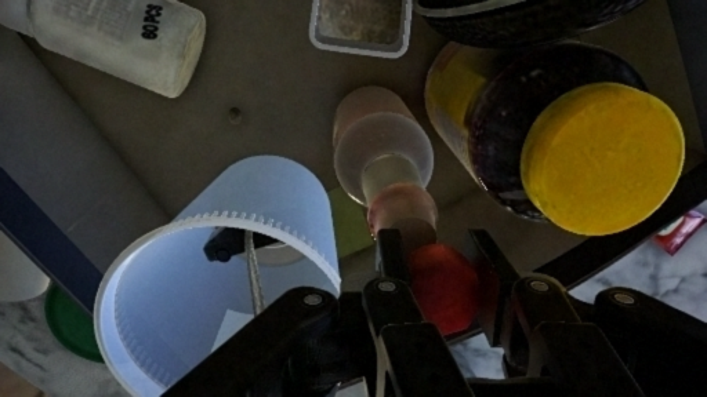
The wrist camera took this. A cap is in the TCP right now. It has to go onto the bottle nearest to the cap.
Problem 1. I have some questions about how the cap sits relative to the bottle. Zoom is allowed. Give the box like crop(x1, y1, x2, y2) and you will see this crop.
crop(350, 180, 490, 320)
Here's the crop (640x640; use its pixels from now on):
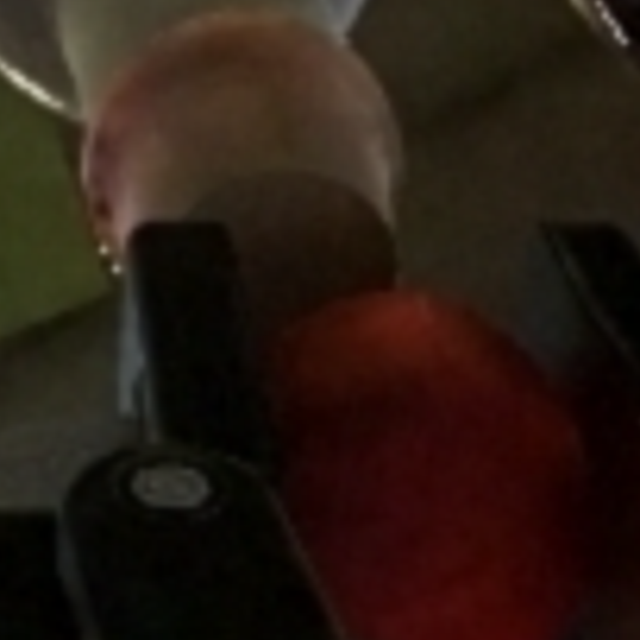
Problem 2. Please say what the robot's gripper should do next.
Swing the cap's rear end 5° to the far side, pivoting on its leading end. Shift the cap 3 mm left and 10 mm to the near side. Then slide it straight on.
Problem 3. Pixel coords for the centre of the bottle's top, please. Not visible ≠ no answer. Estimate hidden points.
(279, 281)
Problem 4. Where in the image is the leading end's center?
(382, 451)
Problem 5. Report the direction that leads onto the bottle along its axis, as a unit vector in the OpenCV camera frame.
[-0.04, -0.37, 0.93]
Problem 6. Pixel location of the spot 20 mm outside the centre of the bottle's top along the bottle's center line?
(325, 420)
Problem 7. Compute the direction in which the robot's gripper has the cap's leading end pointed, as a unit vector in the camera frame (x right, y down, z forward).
[-0.03, -0.29, 0.96]
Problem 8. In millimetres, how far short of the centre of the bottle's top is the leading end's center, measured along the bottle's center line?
10 mm
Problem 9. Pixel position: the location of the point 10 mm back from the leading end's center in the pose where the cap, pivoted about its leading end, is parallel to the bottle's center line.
(411, 529)
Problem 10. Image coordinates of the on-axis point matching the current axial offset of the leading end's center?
(302, 350)
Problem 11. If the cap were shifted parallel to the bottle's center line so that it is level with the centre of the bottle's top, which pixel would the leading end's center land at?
(356, 379)
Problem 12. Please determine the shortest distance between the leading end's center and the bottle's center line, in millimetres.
10
